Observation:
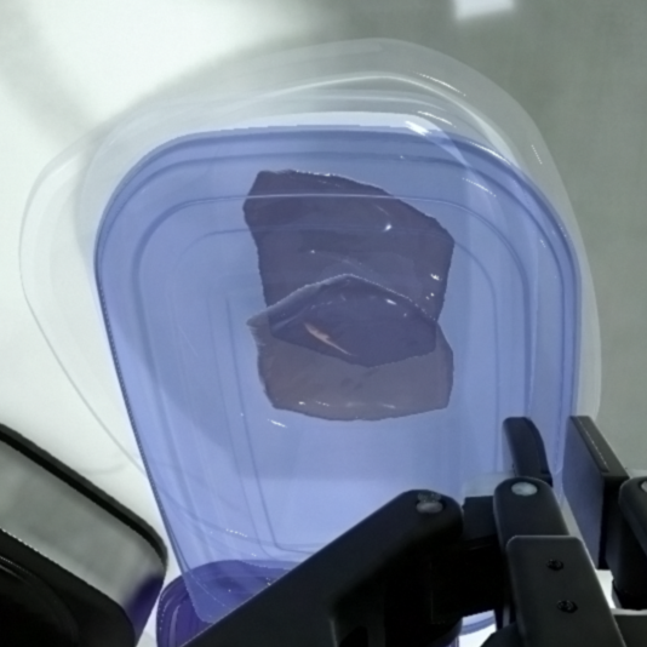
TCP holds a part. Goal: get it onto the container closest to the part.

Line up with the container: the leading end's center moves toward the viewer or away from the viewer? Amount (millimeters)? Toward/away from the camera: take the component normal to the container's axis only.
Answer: 7.1 mm toward
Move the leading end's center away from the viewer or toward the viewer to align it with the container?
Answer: Toward
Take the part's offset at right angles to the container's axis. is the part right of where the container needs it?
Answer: yes
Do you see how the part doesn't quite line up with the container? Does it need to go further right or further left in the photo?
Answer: It needs to go further left.
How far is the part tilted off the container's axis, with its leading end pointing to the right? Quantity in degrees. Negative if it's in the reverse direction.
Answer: 4
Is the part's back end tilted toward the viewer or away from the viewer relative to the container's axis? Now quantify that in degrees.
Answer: 1 deg toward
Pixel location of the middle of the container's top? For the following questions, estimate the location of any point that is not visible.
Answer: (323, 391)
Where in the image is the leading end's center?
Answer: (346, 436)
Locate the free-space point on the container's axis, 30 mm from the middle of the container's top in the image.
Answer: (304, 464)
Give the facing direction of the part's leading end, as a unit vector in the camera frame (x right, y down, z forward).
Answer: [0.08, -0.51, 0.86]
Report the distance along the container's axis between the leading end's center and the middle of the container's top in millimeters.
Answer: 8.4 mm
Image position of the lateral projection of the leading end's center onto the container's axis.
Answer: (318, 409)
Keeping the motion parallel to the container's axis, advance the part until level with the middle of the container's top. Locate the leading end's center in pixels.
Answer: (349, 417)
